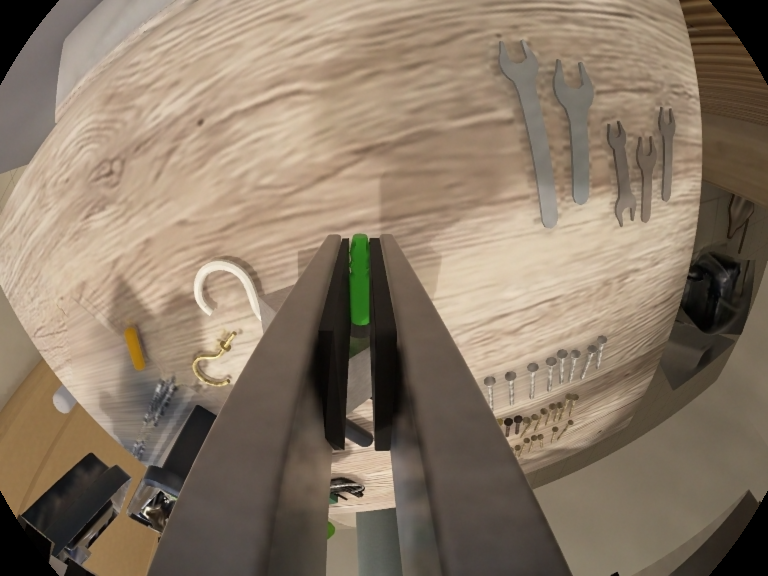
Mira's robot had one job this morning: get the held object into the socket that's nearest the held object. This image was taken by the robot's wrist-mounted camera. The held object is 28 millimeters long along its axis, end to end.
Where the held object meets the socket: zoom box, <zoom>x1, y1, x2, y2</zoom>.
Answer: <zoom>290, 230, 440, 380</zoom>
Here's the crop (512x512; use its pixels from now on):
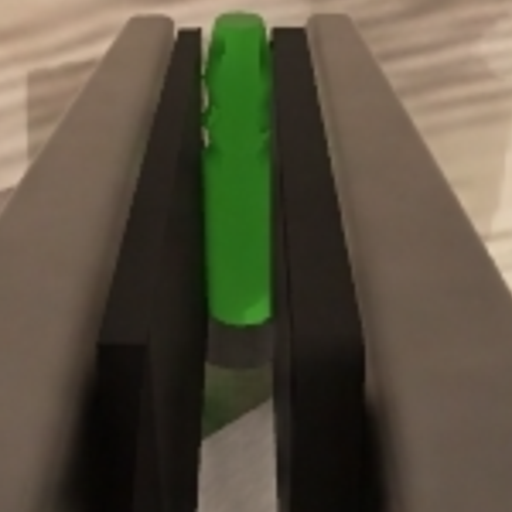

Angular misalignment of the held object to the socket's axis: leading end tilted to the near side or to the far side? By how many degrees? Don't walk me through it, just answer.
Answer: Far side, 1°

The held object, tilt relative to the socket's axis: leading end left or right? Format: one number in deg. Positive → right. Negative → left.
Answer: 4

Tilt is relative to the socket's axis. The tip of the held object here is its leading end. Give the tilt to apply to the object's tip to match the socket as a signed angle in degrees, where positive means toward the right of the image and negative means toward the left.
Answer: -4°
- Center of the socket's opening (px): (236, 340)
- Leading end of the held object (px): (242, 304)
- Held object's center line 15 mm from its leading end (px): (240, 162)
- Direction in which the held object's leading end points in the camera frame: [-0.03, 0.87, 0.50]
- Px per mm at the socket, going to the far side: 6.3
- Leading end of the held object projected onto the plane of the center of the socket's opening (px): (240, 339)
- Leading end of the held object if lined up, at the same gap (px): (238, 304)
